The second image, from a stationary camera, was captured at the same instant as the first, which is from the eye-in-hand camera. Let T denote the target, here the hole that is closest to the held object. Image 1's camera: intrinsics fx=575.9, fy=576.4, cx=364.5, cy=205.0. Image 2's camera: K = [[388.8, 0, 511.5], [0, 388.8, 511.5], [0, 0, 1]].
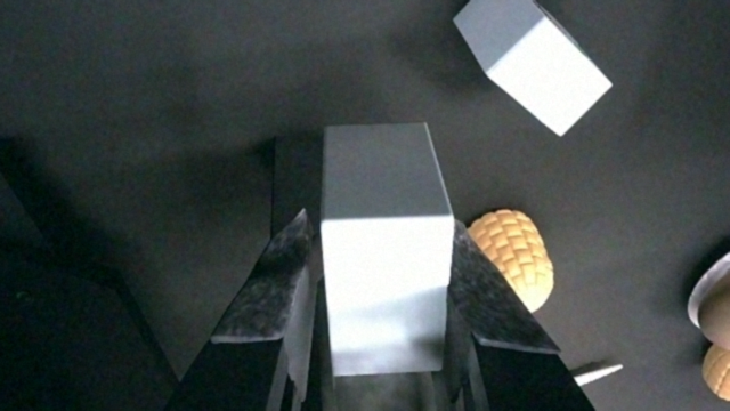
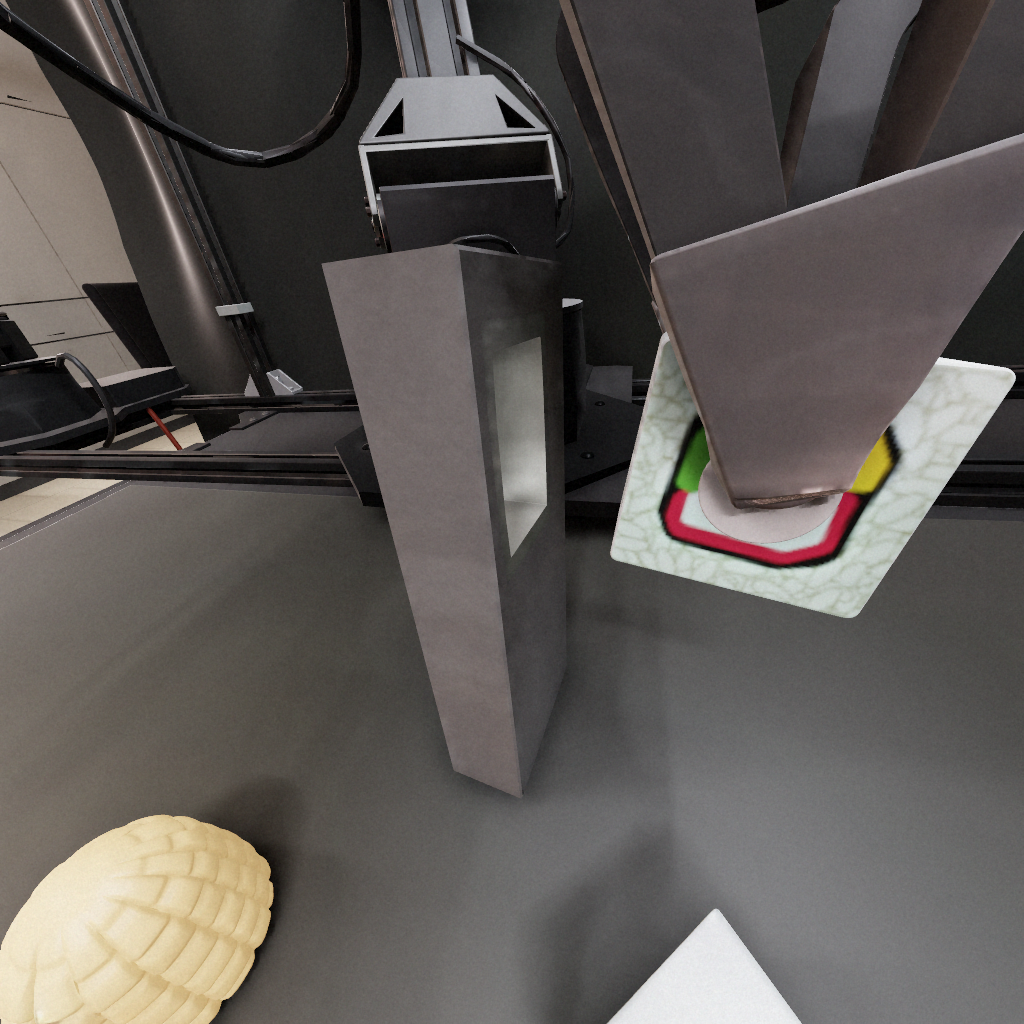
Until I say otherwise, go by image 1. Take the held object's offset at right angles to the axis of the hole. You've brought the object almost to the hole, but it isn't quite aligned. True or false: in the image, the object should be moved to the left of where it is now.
False
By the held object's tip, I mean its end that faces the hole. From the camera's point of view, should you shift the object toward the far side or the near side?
The far side
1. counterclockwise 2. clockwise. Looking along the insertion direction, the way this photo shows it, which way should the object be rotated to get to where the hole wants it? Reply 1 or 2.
1
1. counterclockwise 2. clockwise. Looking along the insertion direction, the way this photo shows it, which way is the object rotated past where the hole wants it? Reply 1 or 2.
2
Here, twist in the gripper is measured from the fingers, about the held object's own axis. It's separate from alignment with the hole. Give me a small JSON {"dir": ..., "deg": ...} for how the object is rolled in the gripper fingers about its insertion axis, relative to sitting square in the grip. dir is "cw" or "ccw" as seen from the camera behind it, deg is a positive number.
{"dir": "ccw", "deg": 3}
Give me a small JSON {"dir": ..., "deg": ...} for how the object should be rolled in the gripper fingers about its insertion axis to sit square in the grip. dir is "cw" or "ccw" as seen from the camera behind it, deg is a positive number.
{"dir": "cw", "deg": 3}
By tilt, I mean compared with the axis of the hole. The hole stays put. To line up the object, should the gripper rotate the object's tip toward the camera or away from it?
Rotate the tip 8° away from the camera.
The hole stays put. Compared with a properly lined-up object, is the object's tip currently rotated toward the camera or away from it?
The tip is rotated 8° toward the camera.
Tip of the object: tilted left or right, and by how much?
Right by 5°
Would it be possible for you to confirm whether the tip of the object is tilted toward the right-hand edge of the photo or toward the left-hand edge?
It is tilted toward the right-hand edge.
